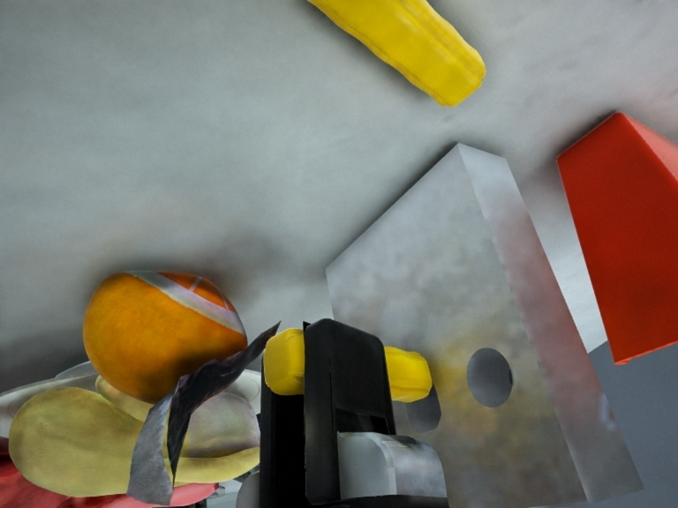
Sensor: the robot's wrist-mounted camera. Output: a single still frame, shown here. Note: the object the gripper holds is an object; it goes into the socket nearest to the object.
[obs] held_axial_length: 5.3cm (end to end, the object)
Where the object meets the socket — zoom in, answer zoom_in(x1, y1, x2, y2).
zoom_in(340, 270, 530, 460)
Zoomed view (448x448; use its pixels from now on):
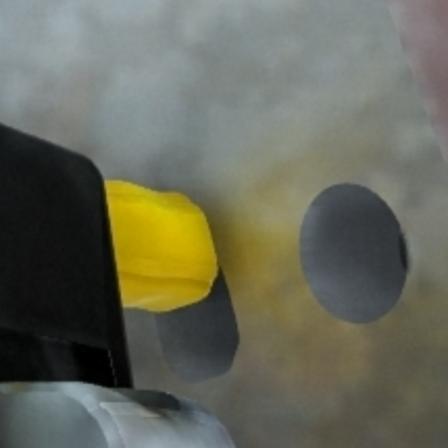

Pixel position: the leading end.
(179, 253)

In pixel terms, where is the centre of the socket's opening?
(192, 314)

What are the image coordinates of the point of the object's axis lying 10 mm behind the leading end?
(131, 246)

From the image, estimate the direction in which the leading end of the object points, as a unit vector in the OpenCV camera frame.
[0.69, 0.26, 0.68]

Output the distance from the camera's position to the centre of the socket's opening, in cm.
14.7 cm

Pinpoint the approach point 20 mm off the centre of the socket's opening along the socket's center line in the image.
(61, 322)

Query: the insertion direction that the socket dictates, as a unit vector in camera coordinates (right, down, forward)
[0.85, 0.12, 0.51]

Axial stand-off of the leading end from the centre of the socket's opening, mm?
1.8 mm

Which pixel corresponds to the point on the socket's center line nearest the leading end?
(181, 315)

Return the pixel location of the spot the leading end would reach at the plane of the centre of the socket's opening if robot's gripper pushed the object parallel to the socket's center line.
(190, 253)

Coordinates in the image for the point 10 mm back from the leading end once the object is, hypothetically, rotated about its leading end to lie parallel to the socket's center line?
(116, 255)

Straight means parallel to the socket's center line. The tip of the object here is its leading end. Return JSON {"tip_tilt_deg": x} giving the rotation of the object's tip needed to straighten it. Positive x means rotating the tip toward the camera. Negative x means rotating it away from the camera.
{"tip_tilt_deg": 14.7}

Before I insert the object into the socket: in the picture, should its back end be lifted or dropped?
Dropped
